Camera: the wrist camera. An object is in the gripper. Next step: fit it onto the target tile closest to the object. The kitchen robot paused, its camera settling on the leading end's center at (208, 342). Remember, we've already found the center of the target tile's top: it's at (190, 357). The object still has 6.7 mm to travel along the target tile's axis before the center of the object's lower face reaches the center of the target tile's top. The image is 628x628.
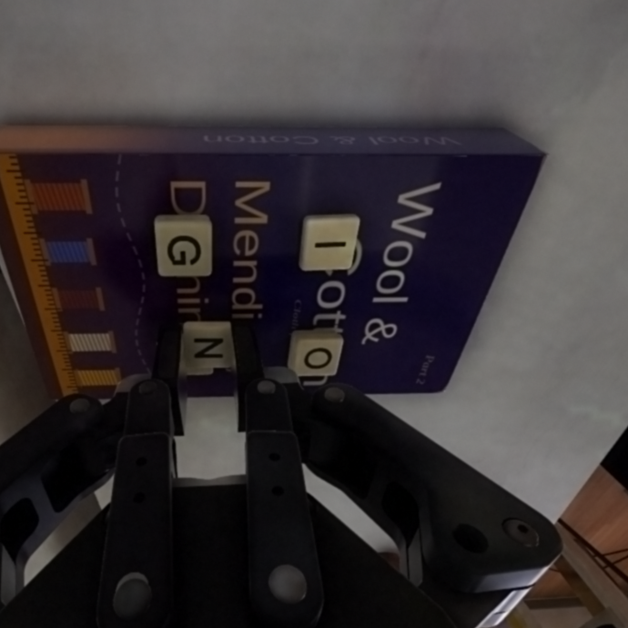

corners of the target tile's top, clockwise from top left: (166, 339), (213, 338), (213, 375), (169, 376)
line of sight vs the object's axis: 31°
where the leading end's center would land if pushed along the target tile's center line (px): (207, 334)

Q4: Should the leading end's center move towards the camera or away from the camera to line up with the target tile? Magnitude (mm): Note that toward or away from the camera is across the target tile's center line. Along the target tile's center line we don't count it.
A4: 11.9 mm away

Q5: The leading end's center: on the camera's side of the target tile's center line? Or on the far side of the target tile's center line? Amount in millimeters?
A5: 11.9 mm to the camera's side
